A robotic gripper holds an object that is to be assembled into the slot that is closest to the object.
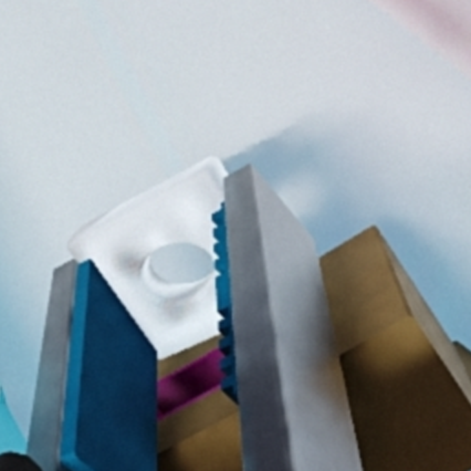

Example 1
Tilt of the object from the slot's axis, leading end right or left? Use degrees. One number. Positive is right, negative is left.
-1
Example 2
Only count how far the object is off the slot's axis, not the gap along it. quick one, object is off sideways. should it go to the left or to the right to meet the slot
to the left
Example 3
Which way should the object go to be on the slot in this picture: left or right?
left
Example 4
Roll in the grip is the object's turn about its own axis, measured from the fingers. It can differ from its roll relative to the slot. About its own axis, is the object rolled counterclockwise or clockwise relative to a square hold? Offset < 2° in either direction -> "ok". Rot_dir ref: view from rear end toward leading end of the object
clockwise
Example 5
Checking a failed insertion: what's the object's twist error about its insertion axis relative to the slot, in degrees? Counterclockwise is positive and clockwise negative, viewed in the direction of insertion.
-14°
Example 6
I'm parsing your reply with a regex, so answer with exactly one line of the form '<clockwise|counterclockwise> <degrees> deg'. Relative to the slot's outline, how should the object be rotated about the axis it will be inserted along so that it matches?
counterclockwise 14 deg
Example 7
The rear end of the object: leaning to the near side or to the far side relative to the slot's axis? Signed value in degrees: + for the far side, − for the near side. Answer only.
4
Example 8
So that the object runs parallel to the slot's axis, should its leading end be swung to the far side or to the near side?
far side
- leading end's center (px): x=224, y=325
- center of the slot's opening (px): x=224, y=364
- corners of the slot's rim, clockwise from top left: x=144, y=391, x=306, y=300, x=313, y=332, x=140, y=426
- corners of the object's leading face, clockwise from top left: x=166, y=343, x=294, y=285, x=288, y=304, x=156, y=363
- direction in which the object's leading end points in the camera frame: [0.54, 0.84, 0.10]
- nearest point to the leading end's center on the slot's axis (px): x=206, y=340
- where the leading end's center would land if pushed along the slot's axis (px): x=242, y=349
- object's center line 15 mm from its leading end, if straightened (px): x=179, y=265
